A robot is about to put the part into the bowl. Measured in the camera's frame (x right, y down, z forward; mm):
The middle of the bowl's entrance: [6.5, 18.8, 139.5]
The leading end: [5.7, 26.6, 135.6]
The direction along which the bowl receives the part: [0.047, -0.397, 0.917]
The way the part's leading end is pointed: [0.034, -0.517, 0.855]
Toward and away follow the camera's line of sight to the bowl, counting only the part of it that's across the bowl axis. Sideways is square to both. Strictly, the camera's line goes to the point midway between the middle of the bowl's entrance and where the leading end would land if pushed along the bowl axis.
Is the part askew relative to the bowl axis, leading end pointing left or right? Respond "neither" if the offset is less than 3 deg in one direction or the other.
neither

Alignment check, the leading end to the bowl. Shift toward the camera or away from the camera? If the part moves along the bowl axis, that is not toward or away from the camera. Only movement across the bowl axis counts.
toward

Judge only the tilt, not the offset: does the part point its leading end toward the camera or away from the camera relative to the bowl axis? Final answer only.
toward

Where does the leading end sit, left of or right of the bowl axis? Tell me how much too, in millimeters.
left, 0.6 mm
